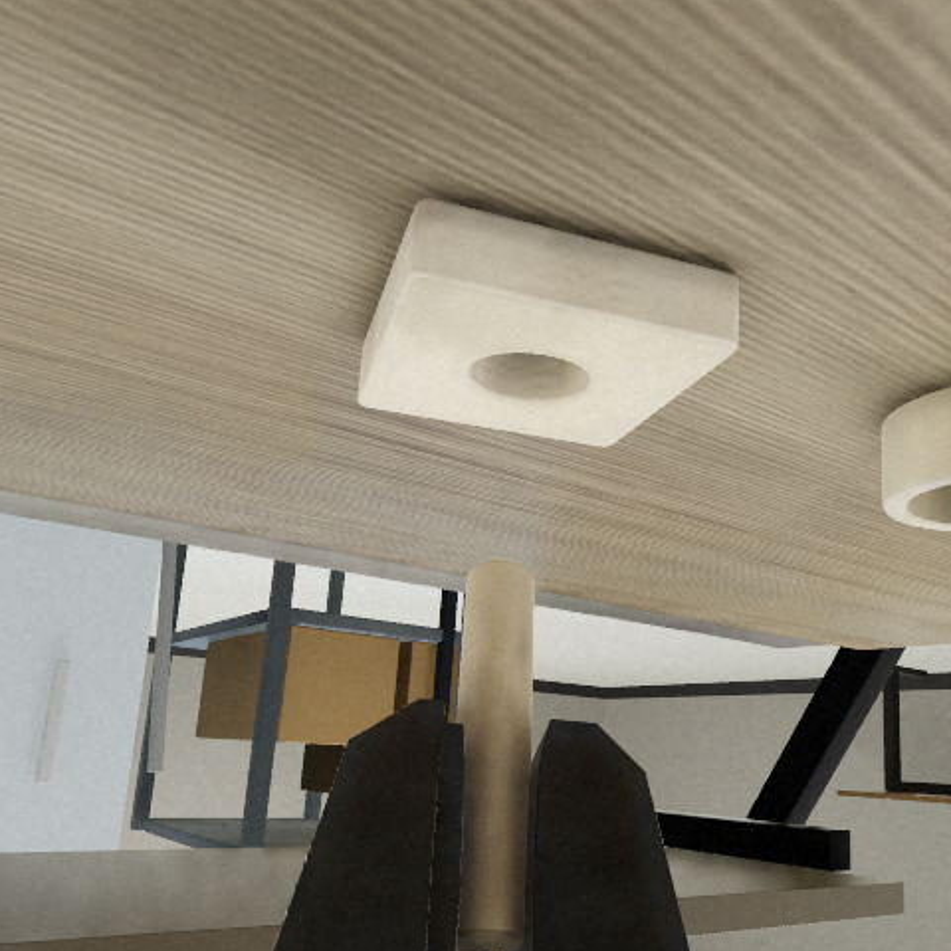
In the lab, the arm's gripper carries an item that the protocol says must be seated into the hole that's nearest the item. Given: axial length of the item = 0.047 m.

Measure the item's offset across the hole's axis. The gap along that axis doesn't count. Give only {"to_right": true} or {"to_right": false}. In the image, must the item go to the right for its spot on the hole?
{"to_right": true}
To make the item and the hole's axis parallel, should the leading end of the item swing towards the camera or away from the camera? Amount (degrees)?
towards, 25°
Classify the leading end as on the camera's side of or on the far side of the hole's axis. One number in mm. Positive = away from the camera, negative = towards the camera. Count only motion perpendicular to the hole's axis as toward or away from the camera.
-4.2
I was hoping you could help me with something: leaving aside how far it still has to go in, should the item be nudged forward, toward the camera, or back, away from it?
back
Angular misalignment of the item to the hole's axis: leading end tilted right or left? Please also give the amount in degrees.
left, 1°
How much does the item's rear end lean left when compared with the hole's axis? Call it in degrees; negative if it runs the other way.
-1
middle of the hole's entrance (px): [529, 381]
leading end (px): [500, 577]
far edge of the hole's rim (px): [527, 403]
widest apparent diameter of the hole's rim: 123 px
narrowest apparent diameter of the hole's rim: 48 px
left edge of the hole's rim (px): [467, 375]
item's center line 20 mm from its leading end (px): [494, 712]
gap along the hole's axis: 29.8 mm
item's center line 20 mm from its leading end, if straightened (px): [490, 730]
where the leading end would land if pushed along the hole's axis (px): [515, 368]
